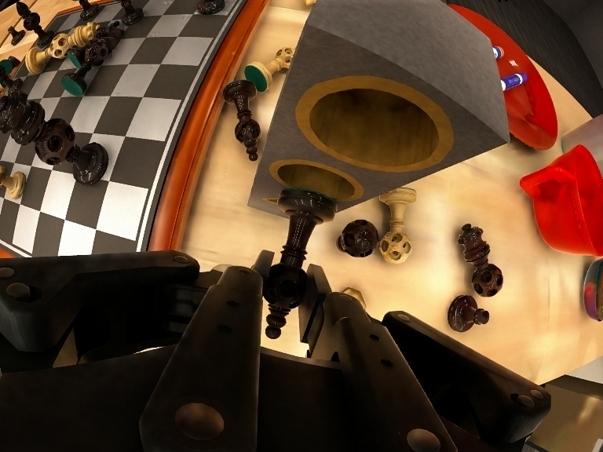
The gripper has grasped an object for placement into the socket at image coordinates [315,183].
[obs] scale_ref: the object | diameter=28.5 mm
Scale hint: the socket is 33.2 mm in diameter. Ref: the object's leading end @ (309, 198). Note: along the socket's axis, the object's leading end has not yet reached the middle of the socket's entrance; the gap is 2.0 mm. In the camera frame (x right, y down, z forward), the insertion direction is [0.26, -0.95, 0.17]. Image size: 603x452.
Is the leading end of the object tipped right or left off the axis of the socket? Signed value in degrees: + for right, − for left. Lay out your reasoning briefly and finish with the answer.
Leading end at (309, 198)
50 mm back along its center line: (280, 301)
If it were straight, that would be at (281, 302)
The difference has a component of 0.8 px left
At about 2.21 px/mm, that's 0.8 / 2.21 = 0.4 mm
Its rear end leans asin(0.4 / 50) = 0° that way
Answer: 0
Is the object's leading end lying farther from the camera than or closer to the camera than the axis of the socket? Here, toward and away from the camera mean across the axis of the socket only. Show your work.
Leading end at (309, 198), socket at (315, 183)
Gap along the axis ≈ 2.0 mm
Pushed straight in, it lands at (310, 194)
Its miss has a component of 12.2 px farther from the camera
Scale that way ≈ 0.71 px/mm
Offset = 12.2 / 0.71 = 17.2 mm
Answer: Farther
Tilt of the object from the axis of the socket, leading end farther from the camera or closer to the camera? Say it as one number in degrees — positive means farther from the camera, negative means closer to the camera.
-1
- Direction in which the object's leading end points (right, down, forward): [0.27, -0.95, 0.16]
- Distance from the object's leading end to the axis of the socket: 17.3 mm
